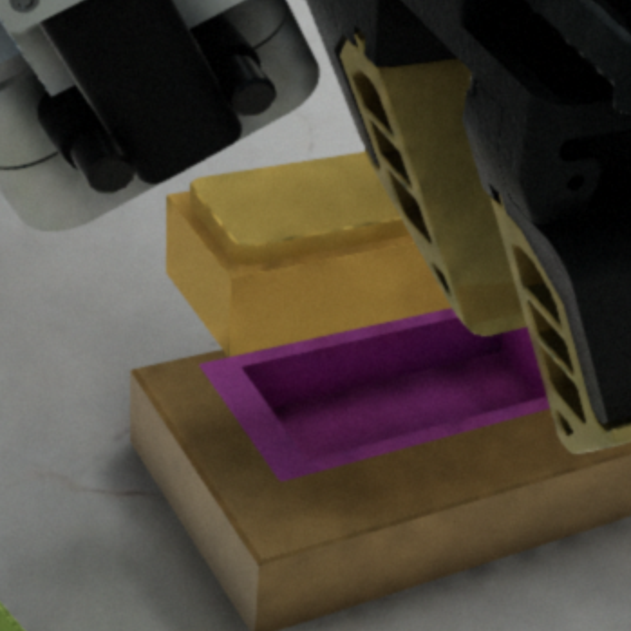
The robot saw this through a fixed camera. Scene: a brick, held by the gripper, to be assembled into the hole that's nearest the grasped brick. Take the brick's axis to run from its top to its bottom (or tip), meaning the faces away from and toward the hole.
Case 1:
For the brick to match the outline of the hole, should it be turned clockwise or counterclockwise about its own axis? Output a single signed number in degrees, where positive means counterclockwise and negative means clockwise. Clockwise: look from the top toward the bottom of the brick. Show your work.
Across its bottom, its midline runs from (195, 314) to (480, 256)
Matched to the hole, that would run from (195, 314) to (480, 256)
So it's rolled about 0°
So: 0

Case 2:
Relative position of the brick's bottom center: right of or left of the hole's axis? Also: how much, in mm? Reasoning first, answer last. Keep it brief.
Bottom at (345, 283), hole at (414, 377)
Gap along the axis ≈ 32.0 mm
Pushed straight in, it lands at (336, 400)
Its miss has a component of 76.1 px left
Scale that way ≈ 4.61 px/mm
Offset = 76.1 / 4.61 = 16.5 mm
So: 16.5 mm left

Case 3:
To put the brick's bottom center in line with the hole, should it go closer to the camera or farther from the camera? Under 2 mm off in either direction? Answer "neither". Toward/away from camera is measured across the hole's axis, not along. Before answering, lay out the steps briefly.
Bottom at (345, 283), hole at (414, 377)
Gap along the axis ≈ 32.0 mm
Pushed straight in, it lands at (336, 400)
Its miss has a component of 28.8 px closer to the camera
Scale that way ≈ 2.76 px/mm
Offset = 28.8 / 2.76 = 10.4 mm
So: Farther

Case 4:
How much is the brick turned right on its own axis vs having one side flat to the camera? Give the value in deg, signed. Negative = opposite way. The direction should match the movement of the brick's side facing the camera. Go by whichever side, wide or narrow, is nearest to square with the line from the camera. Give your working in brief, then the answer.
Across its bottom, its midline runs from (195, 314) to (480, 256)
Square to the camera, that would run from (184, 272) to (498, 294)
So it's rolled about 27° right
So: 27
